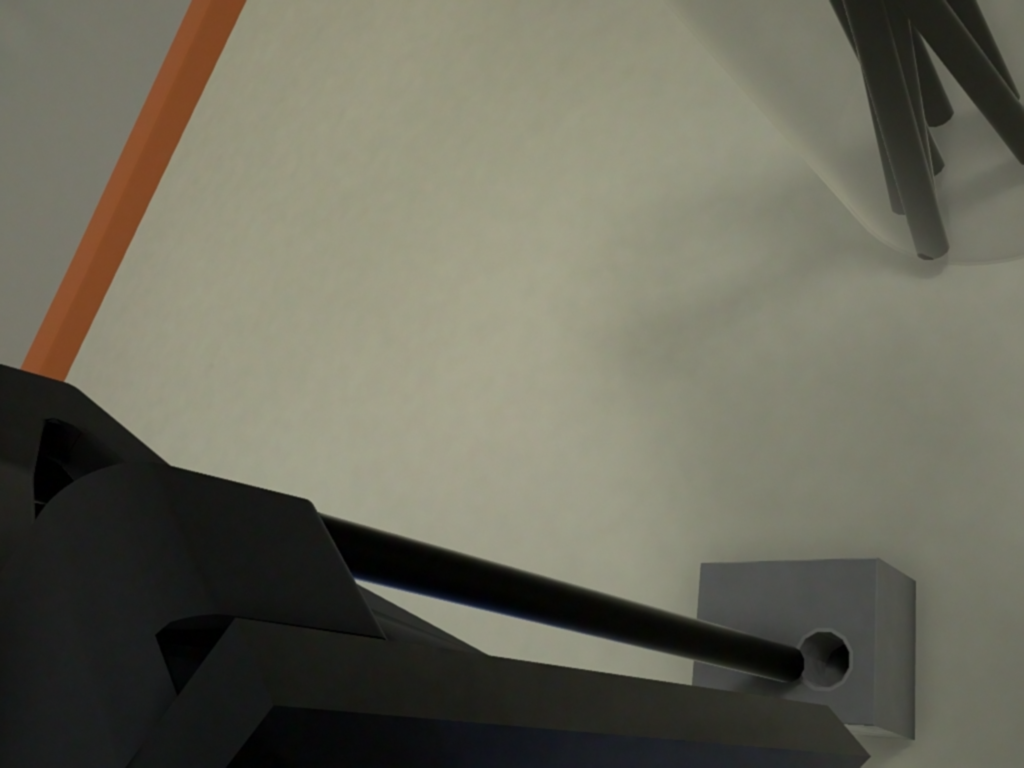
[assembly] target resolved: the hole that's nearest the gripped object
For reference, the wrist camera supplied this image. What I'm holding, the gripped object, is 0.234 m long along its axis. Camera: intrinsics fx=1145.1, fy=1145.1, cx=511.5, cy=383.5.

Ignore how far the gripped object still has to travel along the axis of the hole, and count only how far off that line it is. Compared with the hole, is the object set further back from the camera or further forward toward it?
Further back
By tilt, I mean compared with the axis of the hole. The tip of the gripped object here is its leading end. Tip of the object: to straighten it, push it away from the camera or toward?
Away
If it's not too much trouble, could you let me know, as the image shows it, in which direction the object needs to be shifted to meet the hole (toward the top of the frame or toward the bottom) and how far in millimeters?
Toward the top of the frame, 4.1 mm
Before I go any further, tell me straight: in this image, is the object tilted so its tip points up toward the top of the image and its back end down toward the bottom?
Yes
